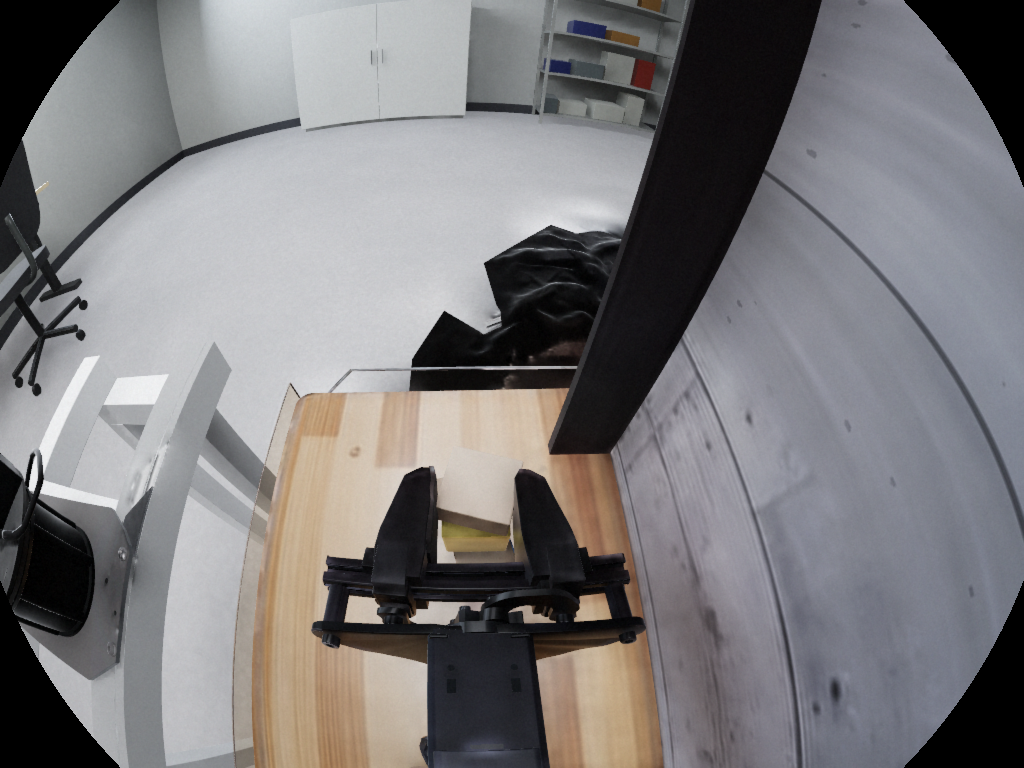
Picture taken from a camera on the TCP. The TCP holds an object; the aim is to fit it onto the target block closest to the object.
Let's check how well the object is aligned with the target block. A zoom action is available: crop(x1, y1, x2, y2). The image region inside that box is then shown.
crop(390, 410, 550, 570)
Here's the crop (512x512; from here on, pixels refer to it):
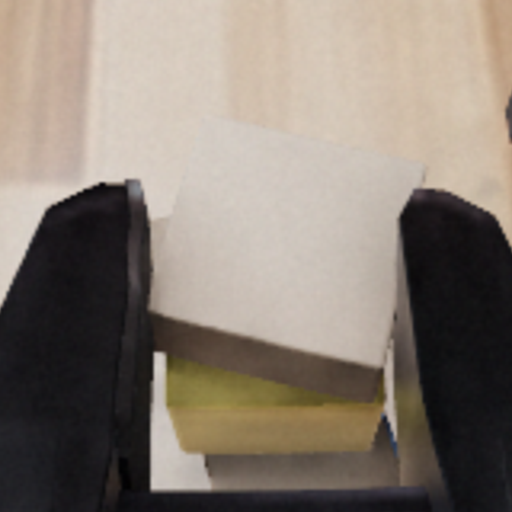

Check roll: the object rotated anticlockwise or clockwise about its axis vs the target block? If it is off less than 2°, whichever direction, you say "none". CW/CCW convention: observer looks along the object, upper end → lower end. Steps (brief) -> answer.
Across its lower end, its midline runs from (178, 254) to (395, 305)
Matched to the target block, that would run from (173, 280) to (397, 279)
So it's rolled about 15° clockwise
Answer: Clockwise

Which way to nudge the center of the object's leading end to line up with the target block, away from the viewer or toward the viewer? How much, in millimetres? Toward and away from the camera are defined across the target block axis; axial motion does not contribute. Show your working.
Lower end at (285, 280), target block at (273, 310)
Gap along the axis ≈ 5.5 mm
Pushed straight on, it lands at (285, 295)
Its miss has a component of 15.3 px away from the viewer
Scale that way ≈ 6.84 px/mm
Offset = 15.3 / 6.84 = 2.2 mm
Answer: 2.2 mm toward

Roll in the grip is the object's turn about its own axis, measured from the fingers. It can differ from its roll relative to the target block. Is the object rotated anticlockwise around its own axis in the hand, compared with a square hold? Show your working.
Across its lower end, its midline runs from (178, 254) to (395, 305)
Square in the fingers, that would run from (173, 279) to (397, 280)
So it's rolled about 14° clockwise
Answer: No
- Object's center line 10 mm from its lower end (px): (288, 248)
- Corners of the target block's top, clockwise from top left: (166, 217), (376, 216), (388, 405), (162, 408)
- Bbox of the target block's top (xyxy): [162, 216, 388, 408]
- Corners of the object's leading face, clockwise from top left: (207, 163), (415, 212), (373, 406), (146, 351)
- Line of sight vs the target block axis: 20°
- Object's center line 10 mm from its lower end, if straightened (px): (286, 252)
